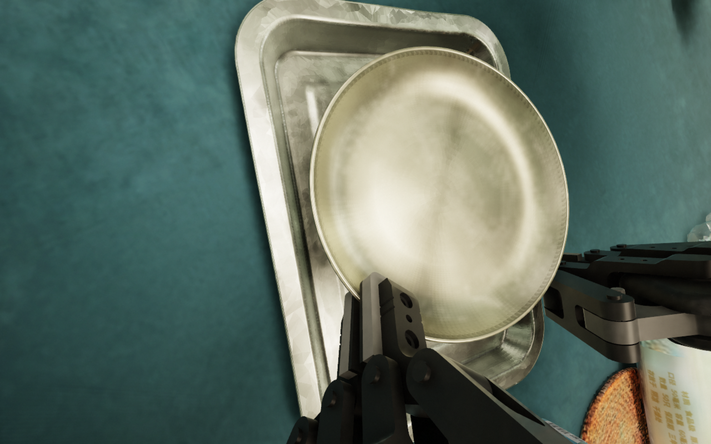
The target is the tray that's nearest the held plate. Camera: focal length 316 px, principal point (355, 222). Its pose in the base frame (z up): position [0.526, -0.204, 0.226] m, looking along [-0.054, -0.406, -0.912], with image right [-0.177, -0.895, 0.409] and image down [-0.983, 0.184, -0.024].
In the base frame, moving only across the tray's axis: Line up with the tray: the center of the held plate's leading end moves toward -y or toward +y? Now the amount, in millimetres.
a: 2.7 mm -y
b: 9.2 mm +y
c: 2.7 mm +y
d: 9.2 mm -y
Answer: d
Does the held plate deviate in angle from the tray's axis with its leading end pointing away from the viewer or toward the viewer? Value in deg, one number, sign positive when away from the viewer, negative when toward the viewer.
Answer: +6
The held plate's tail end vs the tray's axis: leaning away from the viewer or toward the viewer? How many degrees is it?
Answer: 6° toward
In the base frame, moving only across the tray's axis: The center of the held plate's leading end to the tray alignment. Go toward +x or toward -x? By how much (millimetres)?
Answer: 13.2 mm -x
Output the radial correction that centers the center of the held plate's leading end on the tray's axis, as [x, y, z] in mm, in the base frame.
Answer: [-13.2, -9.2, 0.0]
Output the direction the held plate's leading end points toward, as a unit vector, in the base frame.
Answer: [-0.10, -0.10, -0.99]
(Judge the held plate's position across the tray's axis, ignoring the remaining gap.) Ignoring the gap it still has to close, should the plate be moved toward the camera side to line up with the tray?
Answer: No
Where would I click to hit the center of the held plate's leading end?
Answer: (440, 194)
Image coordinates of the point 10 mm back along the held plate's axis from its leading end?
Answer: (451, 190)
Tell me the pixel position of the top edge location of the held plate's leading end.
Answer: (425, 96)
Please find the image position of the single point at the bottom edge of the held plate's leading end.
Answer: (455, 296)
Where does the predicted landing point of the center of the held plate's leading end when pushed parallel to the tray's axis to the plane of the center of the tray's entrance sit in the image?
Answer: (406, 199)
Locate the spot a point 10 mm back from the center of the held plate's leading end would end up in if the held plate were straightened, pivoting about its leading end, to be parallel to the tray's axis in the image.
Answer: (453, 192)
